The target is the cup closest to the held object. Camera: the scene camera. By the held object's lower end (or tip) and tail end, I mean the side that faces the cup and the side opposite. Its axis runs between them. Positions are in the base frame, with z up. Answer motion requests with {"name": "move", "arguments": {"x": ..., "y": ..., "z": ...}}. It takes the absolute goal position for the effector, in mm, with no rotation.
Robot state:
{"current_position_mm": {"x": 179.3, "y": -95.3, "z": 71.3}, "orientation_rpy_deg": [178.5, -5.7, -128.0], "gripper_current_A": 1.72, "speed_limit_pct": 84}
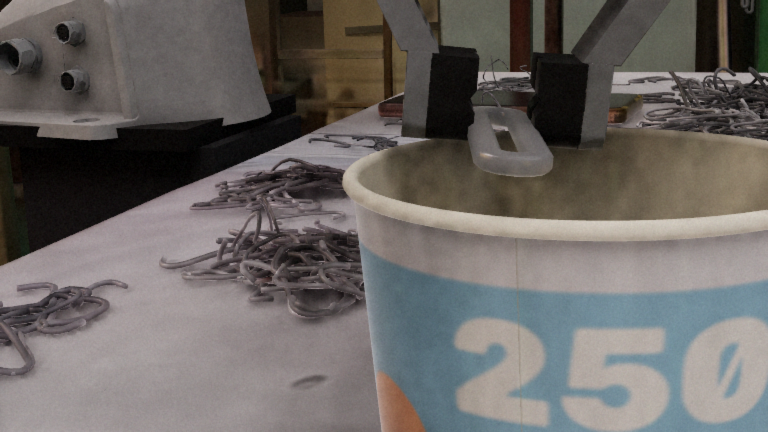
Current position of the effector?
{"x": 179.3, "y": -95.3, "z": 71.3}

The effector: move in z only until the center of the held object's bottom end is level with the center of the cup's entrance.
{"name": "move", "arguments": {"x": 179.3, "y": -95.3, "z": 68.4}}
